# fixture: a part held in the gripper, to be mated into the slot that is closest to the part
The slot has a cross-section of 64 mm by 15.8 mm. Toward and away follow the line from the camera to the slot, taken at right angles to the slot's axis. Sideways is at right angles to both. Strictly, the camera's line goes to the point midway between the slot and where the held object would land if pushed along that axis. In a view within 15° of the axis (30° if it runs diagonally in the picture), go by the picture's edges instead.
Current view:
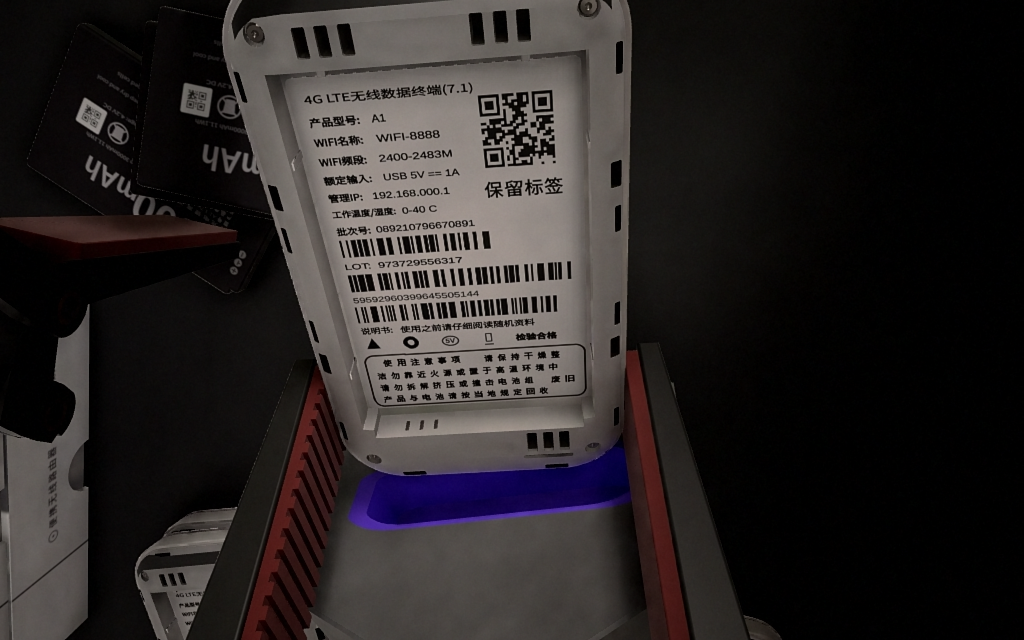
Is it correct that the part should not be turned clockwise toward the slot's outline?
No

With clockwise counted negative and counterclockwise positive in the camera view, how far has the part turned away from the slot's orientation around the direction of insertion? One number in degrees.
+3°

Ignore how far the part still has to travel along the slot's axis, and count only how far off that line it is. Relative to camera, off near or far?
Far

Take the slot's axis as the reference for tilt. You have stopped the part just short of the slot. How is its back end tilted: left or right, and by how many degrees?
Right, 11°

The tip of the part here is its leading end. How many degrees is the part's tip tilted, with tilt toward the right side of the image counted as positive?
-11°

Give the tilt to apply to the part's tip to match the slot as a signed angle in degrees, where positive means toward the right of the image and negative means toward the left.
+11°
